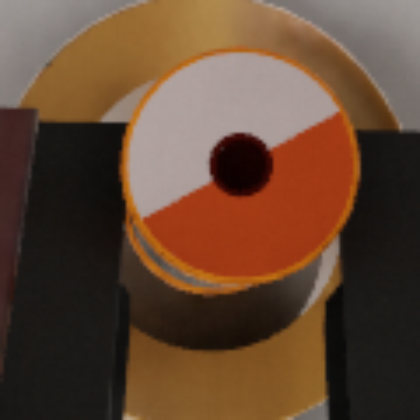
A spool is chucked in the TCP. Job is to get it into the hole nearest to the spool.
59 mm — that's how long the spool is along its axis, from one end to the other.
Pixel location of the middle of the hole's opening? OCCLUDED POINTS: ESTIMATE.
(207, 210)
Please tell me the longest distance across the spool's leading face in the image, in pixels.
177 px
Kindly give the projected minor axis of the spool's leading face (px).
175 px
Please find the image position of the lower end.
(211, 206)
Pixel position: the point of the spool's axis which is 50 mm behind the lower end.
(235, 172)
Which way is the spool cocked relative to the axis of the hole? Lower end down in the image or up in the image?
Up
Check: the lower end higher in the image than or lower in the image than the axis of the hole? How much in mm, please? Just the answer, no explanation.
0.0 mm
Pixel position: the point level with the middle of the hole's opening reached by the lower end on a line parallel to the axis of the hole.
(209, 210)
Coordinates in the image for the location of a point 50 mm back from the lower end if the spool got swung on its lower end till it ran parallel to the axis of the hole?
(246, 124)
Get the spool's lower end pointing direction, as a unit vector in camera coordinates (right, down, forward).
[-0.04, 0.05, 1.00]
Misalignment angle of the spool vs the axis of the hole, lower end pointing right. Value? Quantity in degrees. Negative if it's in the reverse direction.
1
